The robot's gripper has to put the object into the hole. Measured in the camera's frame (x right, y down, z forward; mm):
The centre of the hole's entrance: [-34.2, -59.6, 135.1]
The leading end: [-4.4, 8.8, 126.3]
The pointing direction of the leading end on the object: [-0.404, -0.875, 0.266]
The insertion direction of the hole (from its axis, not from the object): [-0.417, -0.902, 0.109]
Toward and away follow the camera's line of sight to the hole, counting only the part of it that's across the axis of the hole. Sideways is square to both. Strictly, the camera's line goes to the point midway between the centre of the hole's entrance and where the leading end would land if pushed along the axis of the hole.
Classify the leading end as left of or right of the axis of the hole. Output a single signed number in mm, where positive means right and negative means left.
-1.7
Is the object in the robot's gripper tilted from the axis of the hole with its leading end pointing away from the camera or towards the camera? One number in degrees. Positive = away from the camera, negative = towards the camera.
+9
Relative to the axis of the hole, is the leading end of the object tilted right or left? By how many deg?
Right, 1°
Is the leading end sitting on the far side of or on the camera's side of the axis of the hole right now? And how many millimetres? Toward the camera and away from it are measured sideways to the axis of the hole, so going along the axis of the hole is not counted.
Camera's side, 0.6 mm
